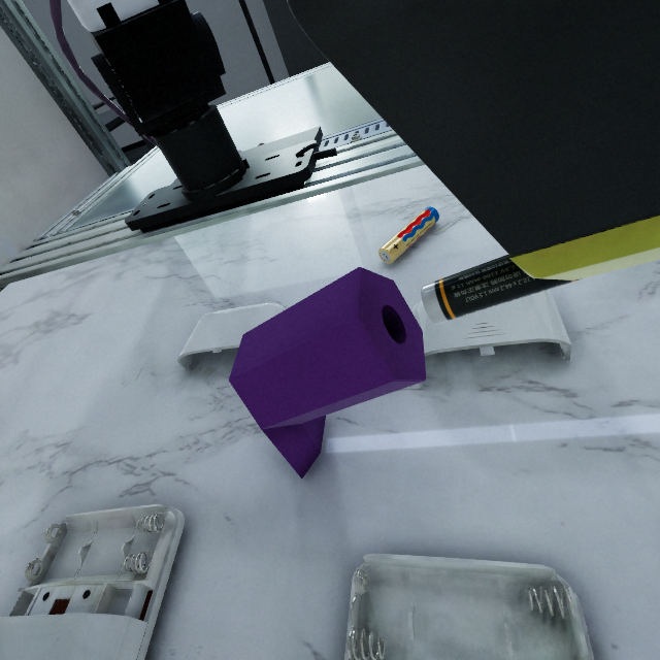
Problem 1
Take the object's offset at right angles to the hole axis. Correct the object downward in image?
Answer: Yes
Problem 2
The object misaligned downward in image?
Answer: No
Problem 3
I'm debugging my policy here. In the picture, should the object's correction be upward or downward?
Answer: Downward
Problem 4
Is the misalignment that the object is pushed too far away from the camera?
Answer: No
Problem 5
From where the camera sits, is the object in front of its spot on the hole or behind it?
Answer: in front
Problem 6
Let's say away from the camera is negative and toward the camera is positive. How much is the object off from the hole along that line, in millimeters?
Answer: +2 mm
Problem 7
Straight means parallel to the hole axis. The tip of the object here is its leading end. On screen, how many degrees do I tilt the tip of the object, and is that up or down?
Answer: 6°, down
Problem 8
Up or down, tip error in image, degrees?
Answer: Up 6°
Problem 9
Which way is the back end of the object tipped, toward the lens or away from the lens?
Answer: Away from the lens
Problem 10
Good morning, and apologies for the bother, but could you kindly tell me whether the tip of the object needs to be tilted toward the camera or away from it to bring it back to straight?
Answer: Away
